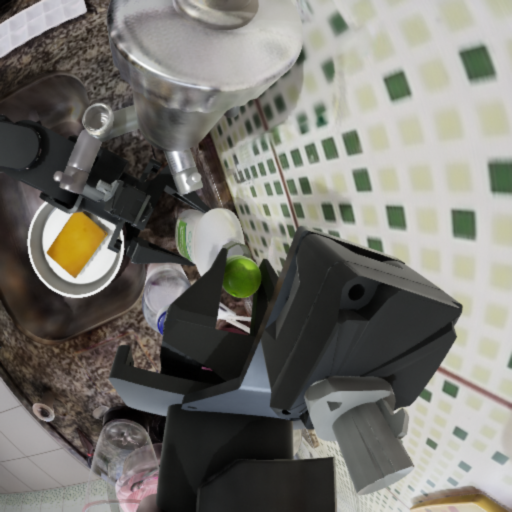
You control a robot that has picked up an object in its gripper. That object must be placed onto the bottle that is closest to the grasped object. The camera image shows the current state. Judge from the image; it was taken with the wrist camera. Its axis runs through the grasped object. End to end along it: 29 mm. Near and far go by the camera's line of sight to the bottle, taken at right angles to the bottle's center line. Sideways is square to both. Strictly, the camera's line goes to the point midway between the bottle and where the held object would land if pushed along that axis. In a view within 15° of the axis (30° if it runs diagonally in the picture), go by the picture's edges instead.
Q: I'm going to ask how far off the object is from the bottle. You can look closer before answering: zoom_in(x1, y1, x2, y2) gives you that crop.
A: zoom_in(170, 190, 280, 300)
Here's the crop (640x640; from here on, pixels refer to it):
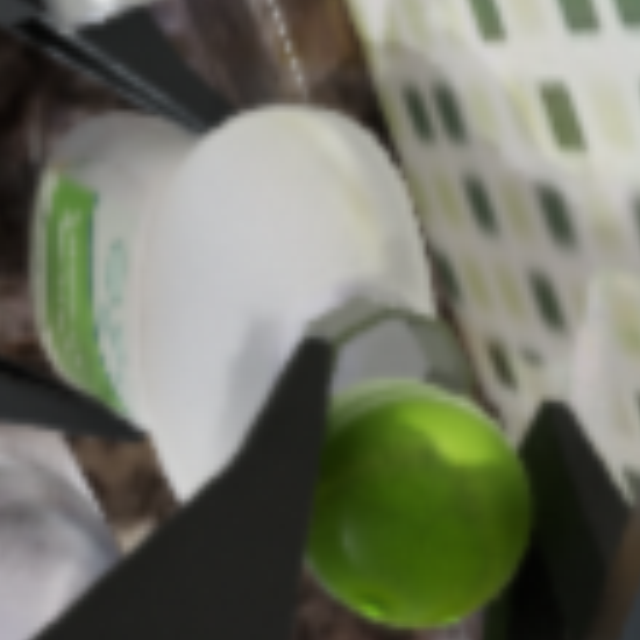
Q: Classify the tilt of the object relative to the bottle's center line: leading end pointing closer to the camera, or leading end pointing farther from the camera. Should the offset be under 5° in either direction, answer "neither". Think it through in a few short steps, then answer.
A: If it were straight, the object would be seen about 23° from end-on
It's seen about 10° from end-on
Its rear end leans 23 - 10 = 13° closer to the camera, so its leading end points farther from the camera
So: Farther
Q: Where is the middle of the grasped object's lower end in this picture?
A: (391, 485)
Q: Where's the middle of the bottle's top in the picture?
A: (396, 389)
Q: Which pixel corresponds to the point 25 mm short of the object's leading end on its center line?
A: (419, 517)
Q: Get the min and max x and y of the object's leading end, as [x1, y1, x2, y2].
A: [284, 378, 497, 591]
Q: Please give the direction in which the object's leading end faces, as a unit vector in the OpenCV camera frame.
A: [-0.19, -0.07, 0.98]
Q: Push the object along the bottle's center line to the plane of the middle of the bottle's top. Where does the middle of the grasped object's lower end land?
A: (378, 476)
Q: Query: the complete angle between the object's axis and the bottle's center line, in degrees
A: 14°
